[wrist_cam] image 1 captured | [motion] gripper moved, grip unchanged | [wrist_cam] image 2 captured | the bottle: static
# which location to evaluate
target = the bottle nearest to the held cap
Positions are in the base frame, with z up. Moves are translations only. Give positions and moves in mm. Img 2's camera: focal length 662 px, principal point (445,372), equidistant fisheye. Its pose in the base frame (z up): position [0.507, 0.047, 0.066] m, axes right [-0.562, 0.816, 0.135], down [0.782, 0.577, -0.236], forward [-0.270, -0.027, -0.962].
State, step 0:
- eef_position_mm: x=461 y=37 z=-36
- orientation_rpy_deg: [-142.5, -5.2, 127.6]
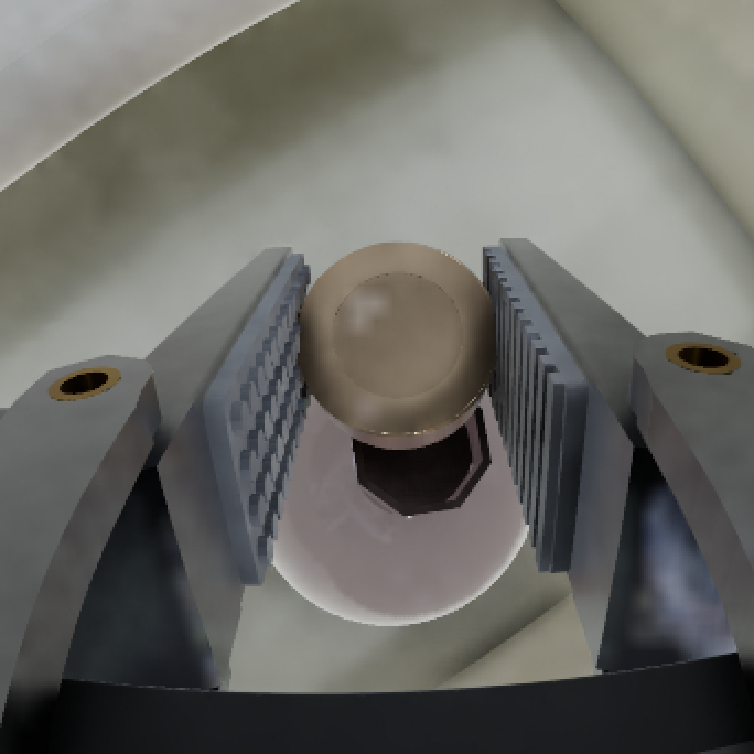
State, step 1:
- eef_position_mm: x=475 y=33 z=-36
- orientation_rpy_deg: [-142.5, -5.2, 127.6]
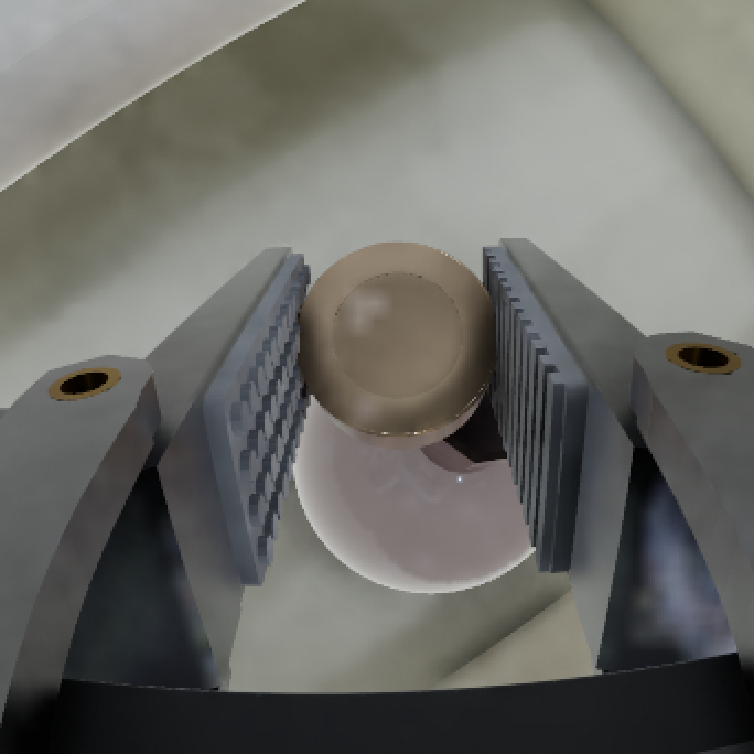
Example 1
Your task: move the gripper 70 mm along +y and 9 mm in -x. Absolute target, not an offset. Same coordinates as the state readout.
x=466 y=103 z=-36
